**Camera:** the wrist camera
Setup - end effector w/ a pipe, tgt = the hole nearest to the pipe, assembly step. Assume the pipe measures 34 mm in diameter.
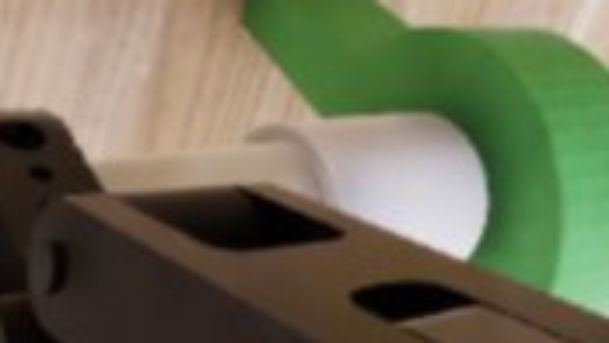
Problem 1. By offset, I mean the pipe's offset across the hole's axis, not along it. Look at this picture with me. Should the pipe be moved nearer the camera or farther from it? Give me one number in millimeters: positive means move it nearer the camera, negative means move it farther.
-4.6 mm

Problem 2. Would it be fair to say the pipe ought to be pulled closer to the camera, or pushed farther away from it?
pushed

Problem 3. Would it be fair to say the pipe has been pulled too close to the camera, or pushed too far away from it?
pulled

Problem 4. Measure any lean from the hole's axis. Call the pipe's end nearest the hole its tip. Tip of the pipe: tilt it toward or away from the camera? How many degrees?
Toward, 6°

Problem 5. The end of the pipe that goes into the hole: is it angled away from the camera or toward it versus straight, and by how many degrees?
Away from the camera, 6°
